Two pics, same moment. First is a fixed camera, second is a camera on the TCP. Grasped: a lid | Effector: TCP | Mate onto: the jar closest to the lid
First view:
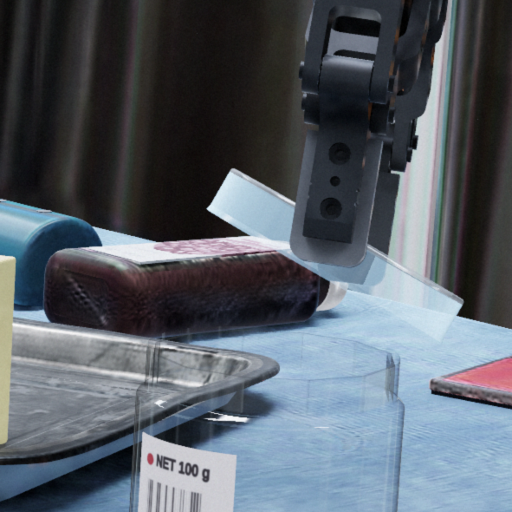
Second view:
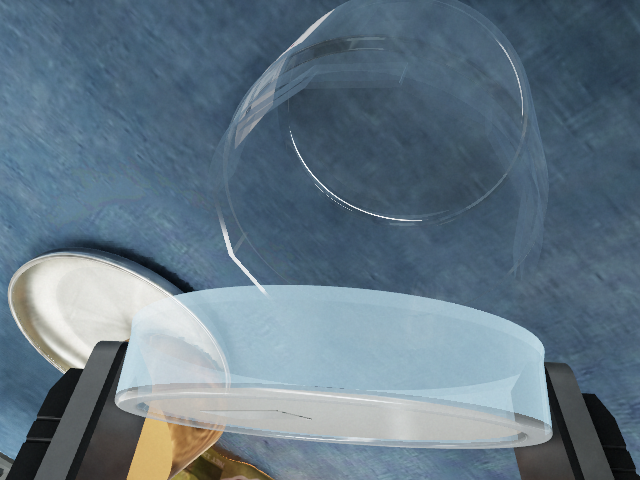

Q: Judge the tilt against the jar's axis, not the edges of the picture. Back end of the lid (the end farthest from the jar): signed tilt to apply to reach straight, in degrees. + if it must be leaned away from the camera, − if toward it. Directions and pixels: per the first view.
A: -8°
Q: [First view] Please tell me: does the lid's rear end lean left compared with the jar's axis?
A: No
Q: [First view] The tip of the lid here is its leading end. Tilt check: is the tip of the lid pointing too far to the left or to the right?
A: left
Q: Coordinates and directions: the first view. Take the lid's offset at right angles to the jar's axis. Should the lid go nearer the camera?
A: No
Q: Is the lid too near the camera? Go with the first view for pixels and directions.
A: Yes
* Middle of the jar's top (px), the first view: [274, 353]
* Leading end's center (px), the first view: [324, 276]
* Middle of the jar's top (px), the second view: [360, 236]
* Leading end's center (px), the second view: [333, 355]
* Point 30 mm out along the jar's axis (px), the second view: [329, 328]
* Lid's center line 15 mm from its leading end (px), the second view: [328, 429]
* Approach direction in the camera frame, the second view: [0.26, -0.60, 0.76]
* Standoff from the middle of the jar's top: 25.3 mm
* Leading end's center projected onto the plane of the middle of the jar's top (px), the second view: [356, 278]
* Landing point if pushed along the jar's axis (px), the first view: [319, 356]
